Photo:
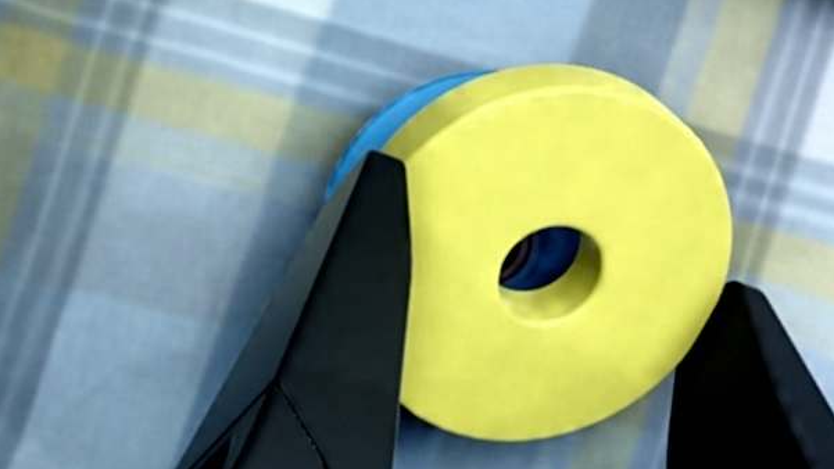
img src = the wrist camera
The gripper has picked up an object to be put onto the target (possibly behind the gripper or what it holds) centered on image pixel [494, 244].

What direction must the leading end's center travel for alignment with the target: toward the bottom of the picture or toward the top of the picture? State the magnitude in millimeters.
Down, 1.1 mm
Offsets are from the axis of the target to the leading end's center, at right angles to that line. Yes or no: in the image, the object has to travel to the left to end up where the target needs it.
Yes
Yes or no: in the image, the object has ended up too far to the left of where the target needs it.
No
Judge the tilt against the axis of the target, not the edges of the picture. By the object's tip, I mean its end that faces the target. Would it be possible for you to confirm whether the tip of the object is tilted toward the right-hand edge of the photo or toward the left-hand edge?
It is tilted toward the left-hand edge.
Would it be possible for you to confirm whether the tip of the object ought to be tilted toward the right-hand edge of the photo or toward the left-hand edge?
It ought to be tilted toward the right-hand edge.
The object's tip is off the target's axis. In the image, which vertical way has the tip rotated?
Up
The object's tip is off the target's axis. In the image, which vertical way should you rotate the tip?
Down
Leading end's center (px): (529, 244)
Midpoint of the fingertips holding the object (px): (538, 241)
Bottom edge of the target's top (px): (494, 418)
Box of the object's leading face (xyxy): [339, 63, 704, 405]
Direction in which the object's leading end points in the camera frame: [-0.31, -0.41, 0.86]
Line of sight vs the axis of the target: 8.4°
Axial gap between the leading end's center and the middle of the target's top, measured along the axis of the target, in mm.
Hard to tell from nearly end-on: probably 9 to 26 mm. A look from the side would settle it.
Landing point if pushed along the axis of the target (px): (511, 235)
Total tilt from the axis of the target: 24.7°
